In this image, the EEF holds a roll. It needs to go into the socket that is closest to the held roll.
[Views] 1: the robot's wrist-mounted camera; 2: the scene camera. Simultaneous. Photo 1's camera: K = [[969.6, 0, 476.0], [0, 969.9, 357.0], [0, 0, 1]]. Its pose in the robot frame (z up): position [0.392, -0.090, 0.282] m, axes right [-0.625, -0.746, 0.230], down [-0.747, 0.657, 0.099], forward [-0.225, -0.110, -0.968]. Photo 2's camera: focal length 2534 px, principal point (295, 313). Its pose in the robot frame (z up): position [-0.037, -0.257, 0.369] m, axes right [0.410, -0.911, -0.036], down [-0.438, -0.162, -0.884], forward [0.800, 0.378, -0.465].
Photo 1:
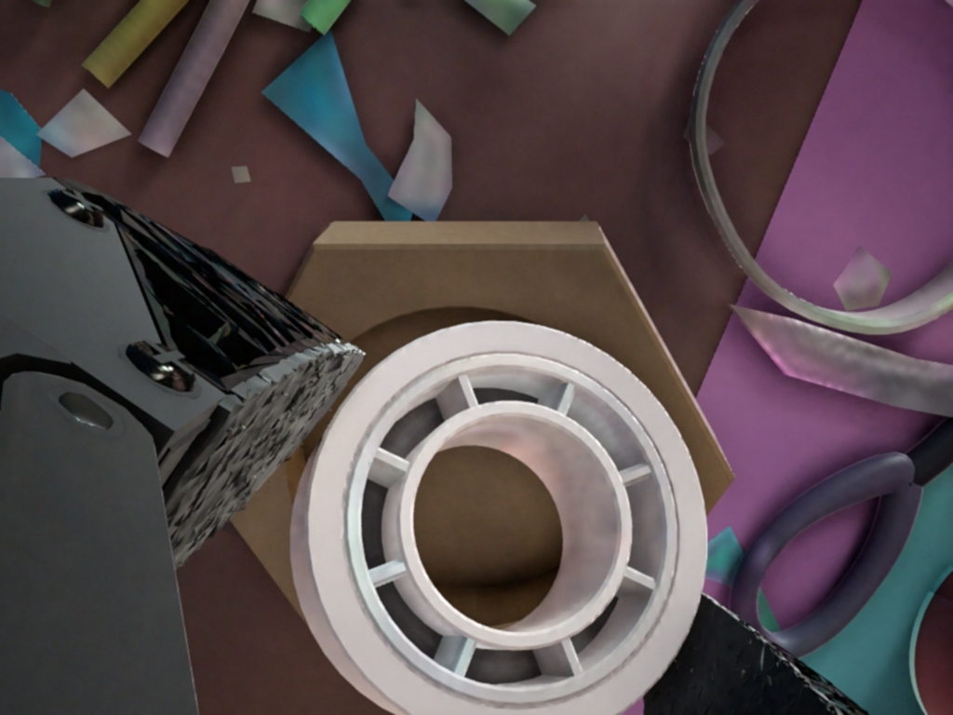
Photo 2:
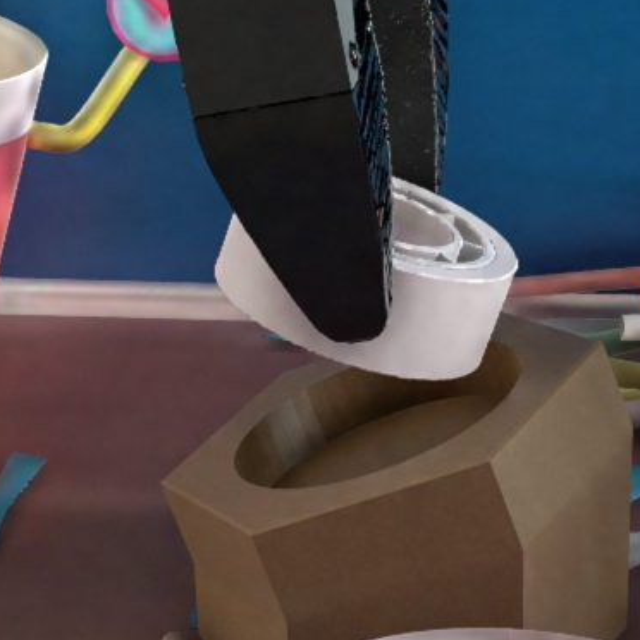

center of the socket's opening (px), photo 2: (376, 411)
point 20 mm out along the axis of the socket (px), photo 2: (339, 317)
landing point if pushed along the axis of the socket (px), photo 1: (480, 473)
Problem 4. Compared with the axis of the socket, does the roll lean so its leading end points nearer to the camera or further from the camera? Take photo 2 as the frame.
further
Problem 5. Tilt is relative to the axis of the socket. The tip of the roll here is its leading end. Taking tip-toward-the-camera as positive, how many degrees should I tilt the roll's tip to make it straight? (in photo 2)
7.2 degrees
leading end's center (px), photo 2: (348, 313)
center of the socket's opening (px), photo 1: (461, 476)
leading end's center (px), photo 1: (474, 537)
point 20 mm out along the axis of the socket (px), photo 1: (453, 537)
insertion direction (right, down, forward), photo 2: [0.35, 0.89, 0.30]
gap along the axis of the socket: 21.0 mm
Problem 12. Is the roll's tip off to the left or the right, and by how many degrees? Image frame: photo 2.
The left, 38.4°
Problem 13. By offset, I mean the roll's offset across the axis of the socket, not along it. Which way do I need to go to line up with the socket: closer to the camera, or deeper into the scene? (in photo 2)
Deeper into the scene.
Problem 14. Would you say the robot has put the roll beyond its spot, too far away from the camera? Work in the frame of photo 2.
No
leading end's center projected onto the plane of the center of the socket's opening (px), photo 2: (386, 412)
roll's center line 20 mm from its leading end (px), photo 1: (517, 521)
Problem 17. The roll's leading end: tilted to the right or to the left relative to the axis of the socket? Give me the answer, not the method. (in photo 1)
left
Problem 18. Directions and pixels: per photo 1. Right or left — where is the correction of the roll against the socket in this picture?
Left
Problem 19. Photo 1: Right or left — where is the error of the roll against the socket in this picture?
Right
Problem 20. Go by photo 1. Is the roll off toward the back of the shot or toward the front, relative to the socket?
Toward the front
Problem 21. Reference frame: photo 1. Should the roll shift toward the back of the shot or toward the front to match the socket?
Toward the back
